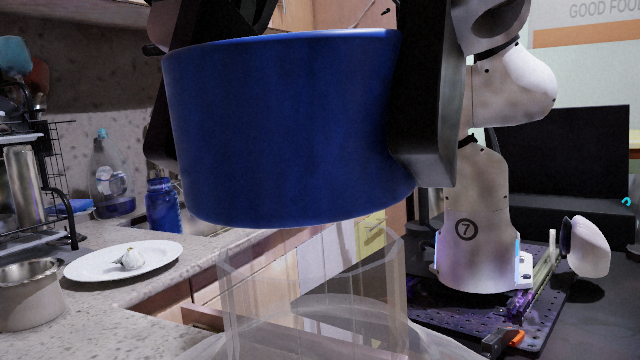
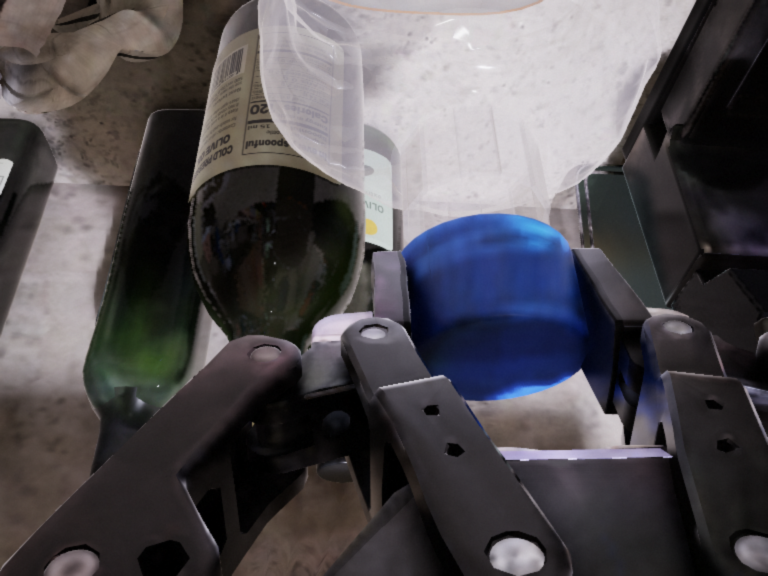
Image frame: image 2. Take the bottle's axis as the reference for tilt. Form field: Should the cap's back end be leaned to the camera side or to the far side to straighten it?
The back end should be leaned 3° to the camera side.
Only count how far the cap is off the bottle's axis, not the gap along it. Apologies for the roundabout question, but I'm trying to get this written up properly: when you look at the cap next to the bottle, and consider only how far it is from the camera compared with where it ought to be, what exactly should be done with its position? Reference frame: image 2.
Move it closer to the camera
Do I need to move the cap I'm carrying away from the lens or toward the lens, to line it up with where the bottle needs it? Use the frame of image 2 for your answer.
I need to move it toward the lens.
